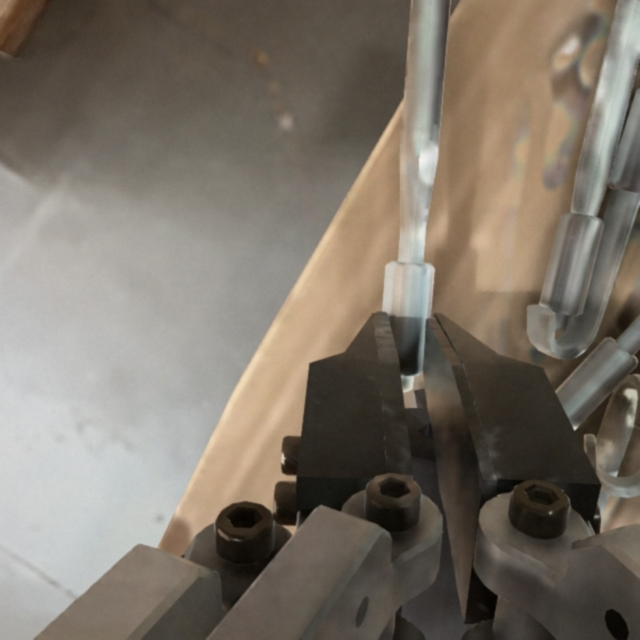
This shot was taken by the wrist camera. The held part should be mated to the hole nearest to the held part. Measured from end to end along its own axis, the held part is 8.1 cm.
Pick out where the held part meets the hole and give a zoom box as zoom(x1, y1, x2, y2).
zoom(270, 240, 550, 520)
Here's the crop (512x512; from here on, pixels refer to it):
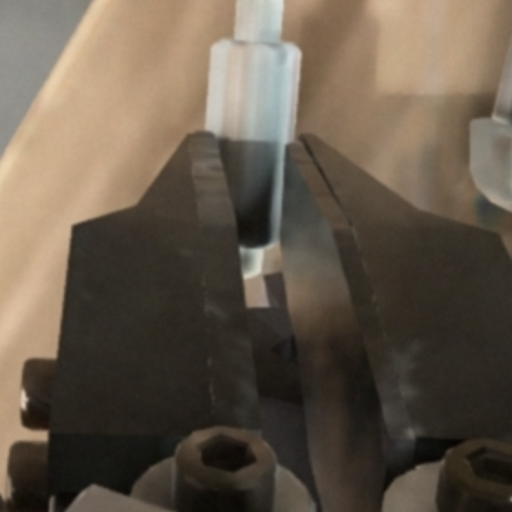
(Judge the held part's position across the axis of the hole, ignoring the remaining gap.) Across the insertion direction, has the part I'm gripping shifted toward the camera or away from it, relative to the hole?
It has shifted away from the camera.
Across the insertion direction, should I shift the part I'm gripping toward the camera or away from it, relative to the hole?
I should shift it toward the camera.
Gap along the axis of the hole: 5.8 mm
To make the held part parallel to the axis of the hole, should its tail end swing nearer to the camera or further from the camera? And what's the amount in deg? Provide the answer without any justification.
Nearer, 1°
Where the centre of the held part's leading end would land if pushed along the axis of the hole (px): [233, 330]
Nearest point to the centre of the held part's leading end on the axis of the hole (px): [335, 296]
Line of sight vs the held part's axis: 76°
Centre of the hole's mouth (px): [329, 354]
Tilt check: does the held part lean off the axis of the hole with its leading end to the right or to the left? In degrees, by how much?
Right, 1°
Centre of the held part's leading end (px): [238, 275]
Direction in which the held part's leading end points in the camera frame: [-0.06, 0.99, 0.15]
